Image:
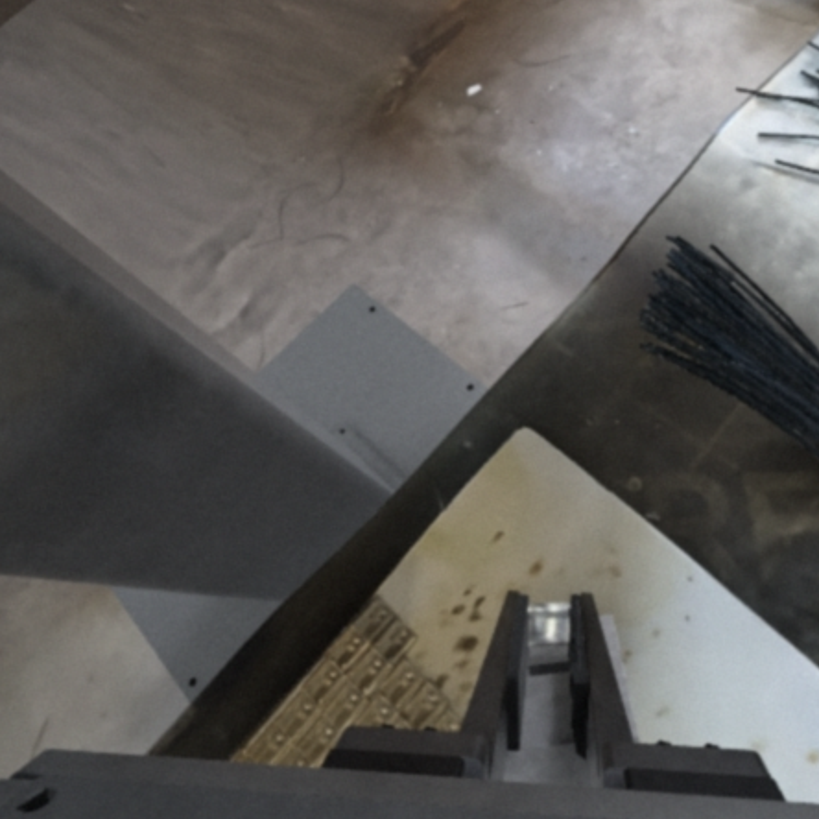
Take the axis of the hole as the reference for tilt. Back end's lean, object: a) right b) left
a
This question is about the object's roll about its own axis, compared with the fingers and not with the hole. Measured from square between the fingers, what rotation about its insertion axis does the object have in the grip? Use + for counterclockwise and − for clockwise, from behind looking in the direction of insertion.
8.3°
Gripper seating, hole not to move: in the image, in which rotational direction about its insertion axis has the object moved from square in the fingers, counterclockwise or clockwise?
Counterclockwise
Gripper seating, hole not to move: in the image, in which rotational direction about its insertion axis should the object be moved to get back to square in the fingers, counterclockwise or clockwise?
Clockwise
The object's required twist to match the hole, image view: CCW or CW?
CW
